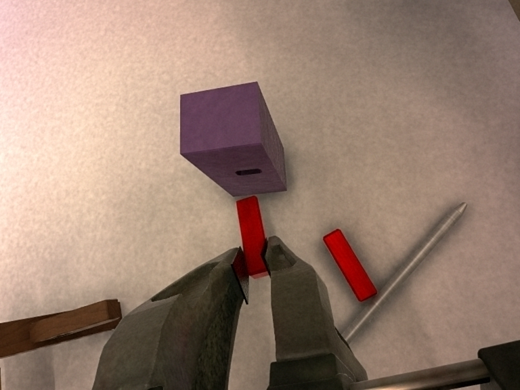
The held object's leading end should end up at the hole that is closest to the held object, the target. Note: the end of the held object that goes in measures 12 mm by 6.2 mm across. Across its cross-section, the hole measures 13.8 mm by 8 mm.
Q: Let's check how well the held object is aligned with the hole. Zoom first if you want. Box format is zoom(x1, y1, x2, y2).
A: zoom(140, 130, 310, 300)
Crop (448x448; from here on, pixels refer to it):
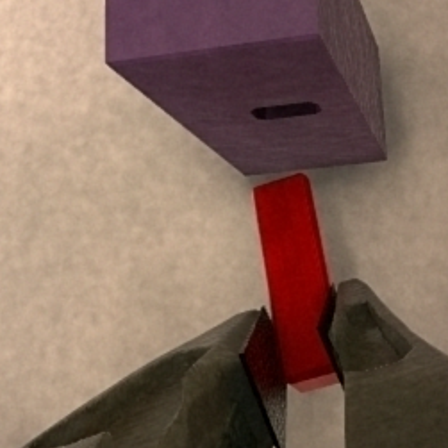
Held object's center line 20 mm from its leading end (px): (297, 271)
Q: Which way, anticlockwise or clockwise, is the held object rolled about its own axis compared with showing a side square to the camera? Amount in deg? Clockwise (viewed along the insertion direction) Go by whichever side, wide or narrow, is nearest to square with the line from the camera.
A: Anticlockwise, 12 deg
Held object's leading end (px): (279, 180)
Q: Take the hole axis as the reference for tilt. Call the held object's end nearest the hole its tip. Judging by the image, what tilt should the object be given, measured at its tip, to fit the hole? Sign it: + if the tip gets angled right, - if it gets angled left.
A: 8°
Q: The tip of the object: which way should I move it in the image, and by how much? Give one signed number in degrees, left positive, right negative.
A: -8°
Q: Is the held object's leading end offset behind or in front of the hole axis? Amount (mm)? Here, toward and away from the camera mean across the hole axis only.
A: Behind, 7.0 mm
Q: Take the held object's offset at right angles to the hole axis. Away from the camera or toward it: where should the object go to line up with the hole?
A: Toward it
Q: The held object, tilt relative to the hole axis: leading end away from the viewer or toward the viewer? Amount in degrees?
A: Away, 14 deg
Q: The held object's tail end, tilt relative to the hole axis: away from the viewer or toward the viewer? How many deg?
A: Toward, 14 deg
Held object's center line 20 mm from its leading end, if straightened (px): (284, 279)
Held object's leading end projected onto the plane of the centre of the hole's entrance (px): (276, 122)
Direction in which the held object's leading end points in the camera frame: [-0.19, -0.86, 0.46]
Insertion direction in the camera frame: [-0.05, -0.97, 0.25]
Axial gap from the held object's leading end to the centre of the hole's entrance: 12.4 mm
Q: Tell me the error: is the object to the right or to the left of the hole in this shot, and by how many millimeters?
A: To the left, 2.0 millimeters
